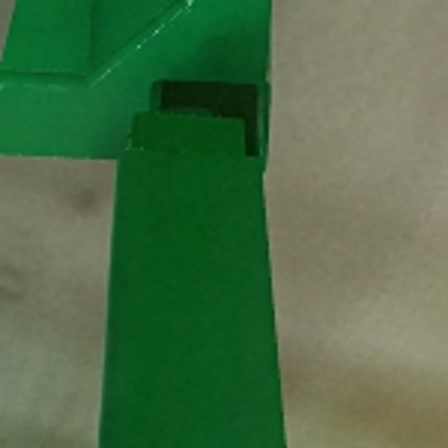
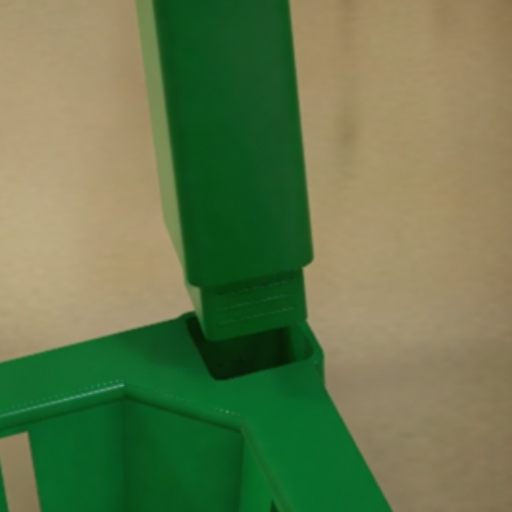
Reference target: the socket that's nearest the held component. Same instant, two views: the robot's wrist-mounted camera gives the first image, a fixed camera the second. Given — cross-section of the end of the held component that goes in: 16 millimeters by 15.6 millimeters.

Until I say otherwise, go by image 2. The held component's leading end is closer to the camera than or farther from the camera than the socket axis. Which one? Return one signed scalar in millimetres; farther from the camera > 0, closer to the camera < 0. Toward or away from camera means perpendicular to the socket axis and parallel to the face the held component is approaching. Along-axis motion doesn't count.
-2.9
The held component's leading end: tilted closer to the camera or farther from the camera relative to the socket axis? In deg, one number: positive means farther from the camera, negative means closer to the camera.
-3
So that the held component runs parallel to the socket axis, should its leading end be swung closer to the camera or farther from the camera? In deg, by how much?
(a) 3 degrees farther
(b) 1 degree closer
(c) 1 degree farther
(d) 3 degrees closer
a
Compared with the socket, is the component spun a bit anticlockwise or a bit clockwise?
clockwise
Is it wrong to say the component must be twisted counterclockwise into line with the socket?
No
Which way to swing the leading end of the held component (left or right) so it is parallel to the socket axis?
Left
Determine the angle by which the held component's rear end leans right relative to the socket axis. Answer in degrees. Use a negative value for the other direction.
-2
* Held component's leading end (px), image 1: (183, 159)
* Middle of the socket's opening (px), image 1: (205, 127)
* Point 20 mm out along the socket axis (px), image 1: (198, 214)
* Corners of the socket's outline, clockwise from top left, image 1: (150, 79), (262, 84), (257, 173), (152, 168)
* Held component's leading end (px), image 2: (246, 303)
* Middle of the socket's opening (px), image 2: (248, 337)
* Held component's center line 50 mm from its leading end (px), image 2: (214, 15)
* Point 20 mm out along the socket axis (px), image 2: (241, 233)
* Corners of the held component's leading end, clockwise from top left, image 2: (184, 286), (285, 264), (310, 322), (207, 344)
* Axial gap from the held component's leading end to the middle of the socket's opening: 8.8 mm
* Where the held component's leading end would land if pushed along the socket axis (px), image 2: (250, 349)
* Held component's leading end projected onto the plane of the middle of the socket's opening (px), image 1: (187, 123)
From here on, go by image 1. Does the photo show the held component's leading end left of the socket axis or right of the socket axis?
Left
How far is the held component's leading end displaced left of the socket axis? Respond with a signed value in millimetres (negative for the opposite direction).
2.8
